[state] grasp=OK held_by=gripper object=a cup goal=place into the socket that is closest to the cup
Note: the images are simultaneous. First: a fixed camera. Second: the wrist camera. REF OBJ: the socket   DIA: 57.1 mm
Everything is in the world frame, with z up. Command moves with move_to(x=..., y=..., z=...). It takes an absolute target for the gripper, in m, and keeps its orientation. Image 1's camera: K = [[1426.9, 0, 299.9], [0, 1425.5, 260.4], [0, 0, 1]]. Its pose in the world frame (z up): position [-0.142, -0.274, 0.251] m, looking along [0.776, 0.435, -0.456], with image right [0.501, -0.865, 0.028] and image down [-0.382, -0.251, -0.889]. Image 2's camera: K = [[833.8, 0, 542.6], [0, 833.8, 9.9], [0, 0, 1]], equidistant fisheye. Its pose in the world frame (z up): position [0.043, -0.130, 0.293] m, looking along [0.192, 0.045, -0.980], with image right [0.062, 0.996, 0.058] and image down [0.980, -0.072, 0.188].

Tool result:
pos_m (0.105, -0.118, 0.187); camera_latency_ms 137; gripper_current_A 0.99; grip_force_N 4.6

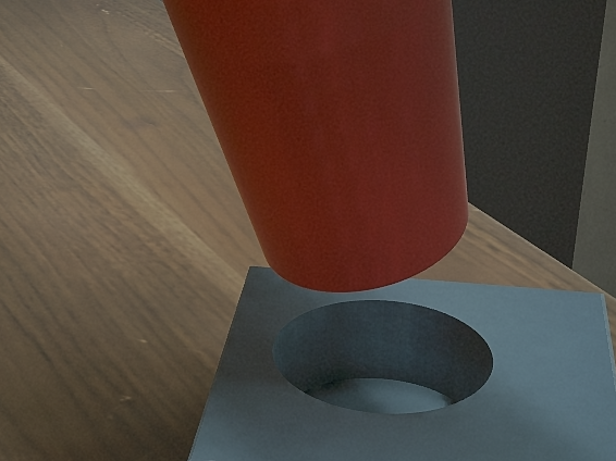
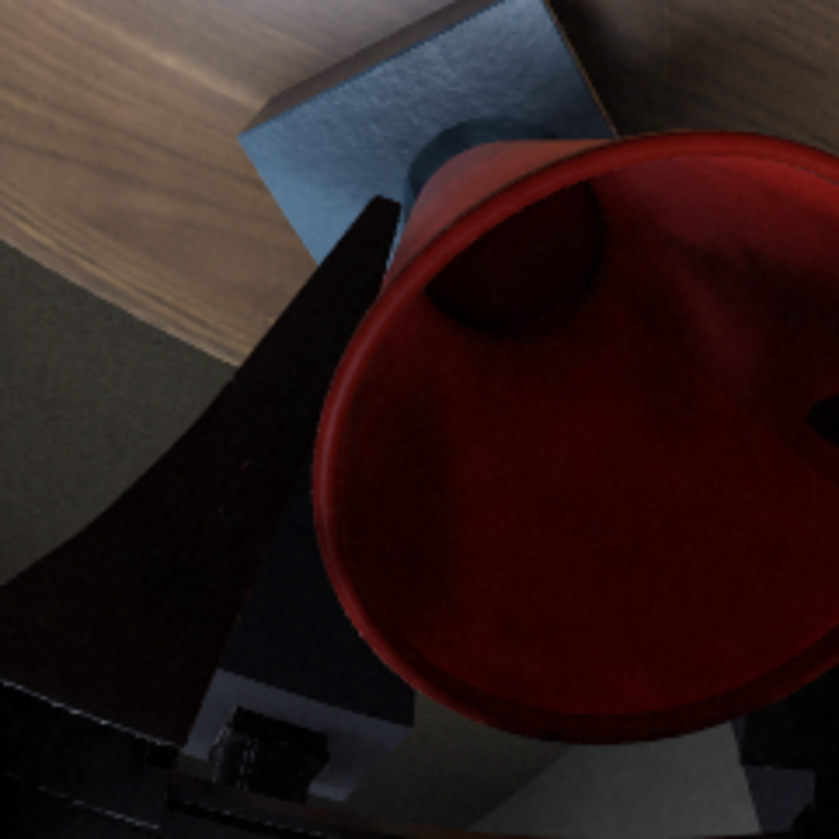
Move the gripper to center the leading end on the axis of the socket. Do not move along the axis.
move_to(x=0.112, y=-0.121, z=0.187)
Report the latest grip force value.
4.6 N
